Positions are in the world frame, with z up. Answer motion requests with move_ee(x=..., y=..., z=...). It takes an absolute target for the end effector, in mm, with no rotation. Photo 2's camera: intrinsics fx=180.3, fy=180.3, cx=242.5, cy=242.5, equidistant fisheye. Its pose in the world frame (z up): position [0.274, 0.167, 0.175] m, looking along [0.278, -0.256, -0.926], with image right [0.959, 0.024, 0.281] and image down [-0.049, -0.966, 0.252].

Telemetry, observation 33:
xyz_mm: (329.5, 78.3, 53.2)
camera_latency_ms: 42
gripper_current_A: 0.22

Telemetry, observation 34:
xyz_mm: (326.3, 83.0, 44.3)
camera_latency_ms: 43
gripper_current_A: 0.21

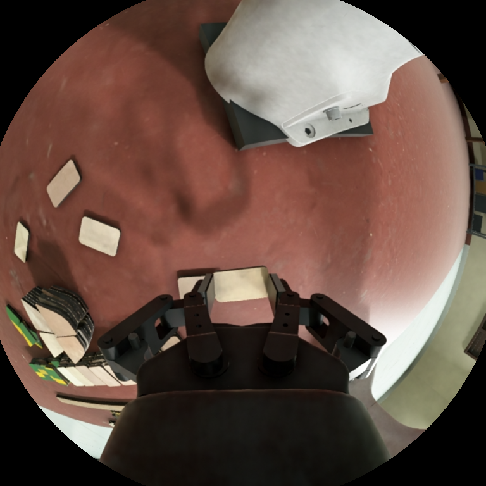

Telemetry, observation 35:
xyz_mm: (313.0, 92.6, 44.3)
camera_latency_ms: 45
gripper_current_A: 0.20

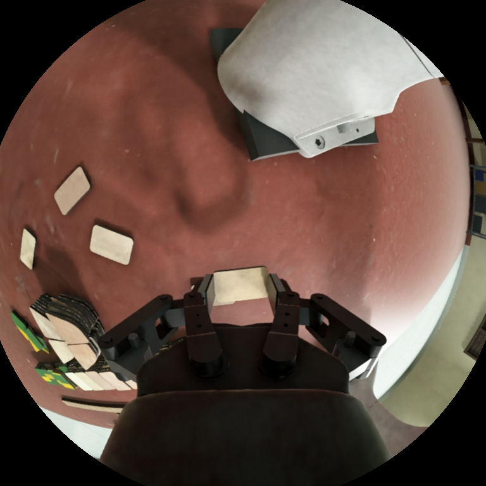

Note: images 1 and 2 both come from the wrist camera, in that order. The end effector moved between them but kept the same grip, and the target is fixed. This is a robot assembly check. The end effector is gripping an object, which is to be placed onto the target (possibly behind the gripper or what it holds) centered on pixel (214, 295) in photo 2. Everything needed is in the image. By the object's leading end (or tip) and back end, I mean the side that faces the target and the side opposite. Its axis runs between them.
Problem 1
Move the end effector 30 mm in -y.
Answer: move_ee(x=313.0, y=62.6, z=44.3)
